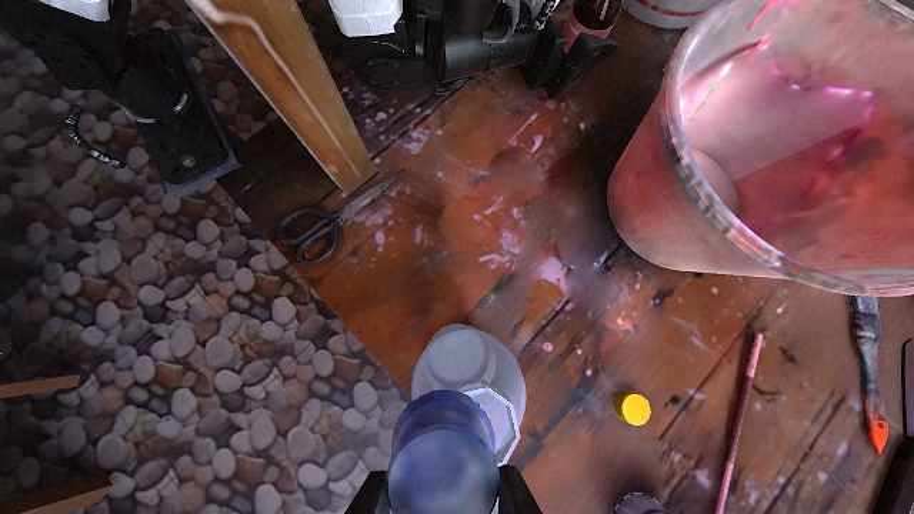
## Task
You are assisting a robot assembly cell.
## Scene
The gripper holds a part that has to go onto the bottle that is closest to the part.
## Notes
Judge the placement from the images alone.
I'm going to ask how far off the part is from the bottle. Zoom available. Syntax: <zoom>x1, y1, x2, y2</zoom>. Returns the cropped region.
<zoom>320, 274, 560, 514</zoom>
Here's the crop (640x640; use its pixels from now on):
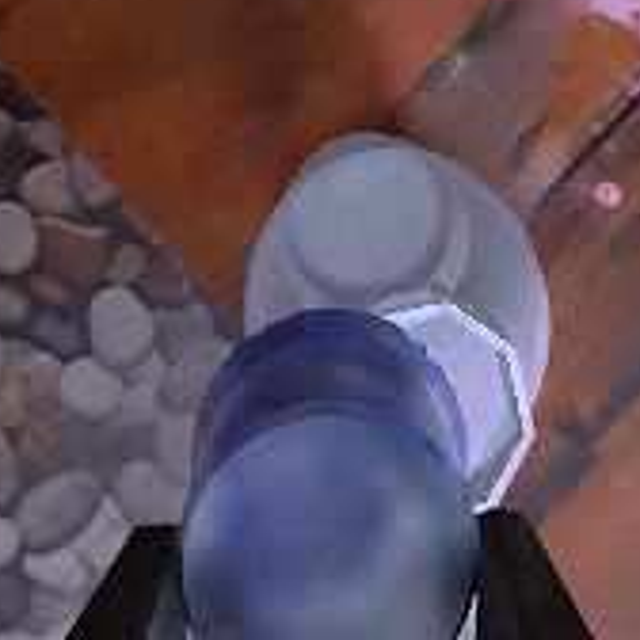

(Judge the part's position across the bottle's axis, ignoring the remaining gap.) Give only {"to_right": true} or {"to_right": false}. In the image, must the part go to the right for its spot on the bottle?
{"to_right": true}

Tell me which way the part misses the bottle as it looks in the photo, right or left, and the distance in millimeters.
Left, 12.8 millimeters

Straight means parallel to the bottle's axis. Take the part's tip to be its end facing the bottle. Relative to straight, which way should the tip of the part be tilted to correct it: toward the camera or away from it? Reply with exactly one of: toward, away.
away

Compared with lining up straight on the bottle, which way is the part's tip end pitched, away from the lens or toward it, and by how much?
Toward the lens, 9°
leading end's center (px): (330, 445)
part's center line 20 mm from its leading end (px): (328, 564)
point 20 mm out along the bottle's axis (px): (452, 485)
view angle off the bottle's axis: 20 degrees
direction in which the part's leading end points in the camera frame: [-0.03, 0.04, 1.00]
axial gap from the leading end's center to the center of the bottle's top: 4.6 mm
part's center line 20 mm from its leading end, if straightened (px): (328, 529)
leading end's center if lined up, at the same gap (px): (434, 428)
